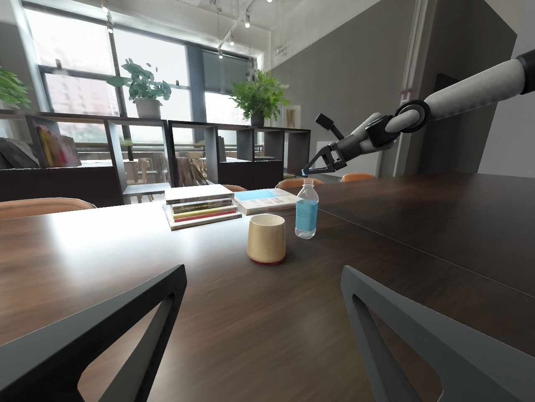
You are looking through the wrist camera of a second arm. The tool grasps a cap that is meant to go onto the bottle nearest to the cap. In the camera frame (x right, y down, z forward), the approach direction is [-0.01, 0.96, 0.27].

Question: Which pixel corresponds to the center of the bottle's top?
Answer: [308, 179]

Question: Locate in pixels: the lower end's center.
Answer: [308, 174]

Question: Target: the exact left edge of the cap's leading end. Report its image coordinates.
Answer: [302, 175]

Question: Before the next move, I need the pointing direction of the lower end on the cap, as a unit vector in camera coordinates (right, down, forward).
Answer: [0.21, 0.96, 0.20]

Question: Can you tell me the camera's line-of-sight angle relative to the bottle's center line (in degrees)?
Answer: 81

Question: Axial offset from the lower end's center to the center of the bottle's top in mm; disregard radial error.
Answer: Can't tell exactly from this far: about 0 to 43 mm. A closer look would help.

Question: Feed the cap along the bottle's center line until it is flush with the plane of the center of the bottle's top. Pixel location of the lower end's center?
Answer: [307, 179]

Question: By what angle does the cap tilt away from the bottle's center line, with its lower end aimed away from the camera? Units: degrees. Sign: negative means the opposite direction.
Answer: -1

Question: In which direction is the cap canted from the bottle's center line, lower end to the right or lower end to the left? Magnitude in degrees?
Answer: 13 degrees right

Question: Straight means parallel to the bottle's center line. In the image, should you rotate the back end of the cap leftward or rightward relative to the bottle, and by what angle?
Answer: Rightward, 13°
